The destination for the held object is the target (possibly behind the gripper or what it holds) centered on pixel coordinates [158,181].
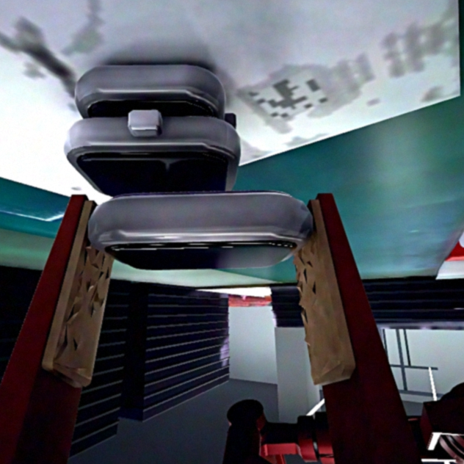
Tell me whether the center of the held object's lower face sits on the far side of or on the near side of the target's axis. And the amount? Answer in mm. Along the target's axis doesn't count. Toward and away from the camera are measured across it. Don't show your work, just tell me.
15.0 mm to the near side
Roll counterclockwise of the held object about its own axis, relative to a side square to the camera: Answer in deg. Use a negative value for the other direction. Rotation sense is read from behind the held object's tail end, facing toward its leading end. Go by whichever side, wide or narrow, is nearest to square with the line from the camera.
2
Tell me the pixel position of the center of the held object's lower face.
[202, 209]
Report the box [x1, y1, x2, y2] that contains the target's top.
[65, 154, 231, 200]
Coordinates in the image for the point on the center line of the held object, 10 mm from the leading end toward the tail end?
[202, 245]
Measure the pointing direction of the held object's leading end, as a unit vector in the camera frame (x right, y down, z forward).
[-0.02, -0.97, 0.25]
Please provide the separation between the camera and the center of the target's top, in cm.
10.7 cm
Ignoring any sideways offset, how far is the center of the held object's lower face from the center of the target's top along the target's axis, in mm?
13.7 mm
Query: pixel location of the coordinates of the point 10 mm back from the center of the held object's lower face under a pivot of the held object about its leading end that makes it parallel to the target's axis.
[202, 245]
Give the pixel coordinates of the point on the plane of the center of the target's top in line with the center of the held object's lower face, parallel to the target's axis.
[202, 162]
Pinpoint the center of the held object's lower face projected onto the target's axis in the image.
[157, 222]
